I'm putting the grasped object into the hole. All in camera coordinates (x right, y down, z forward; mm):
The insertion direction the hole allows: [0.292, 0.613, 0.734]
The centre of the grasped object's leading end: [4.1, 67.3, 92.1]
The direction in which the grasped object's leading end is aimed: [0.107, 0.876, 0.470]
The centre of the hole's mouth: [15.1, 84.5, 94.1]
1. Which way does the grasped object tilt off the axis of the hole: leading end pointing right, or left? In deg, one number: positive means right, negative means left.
-10

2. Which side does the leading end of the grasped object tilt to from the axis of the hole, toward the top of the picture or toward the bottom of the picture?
Down

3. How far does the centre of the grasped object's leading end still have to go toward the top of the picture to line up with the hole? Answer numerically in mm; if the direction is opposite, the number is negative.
-11.9

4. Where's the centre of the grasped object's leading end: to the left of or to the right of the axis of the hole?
Left
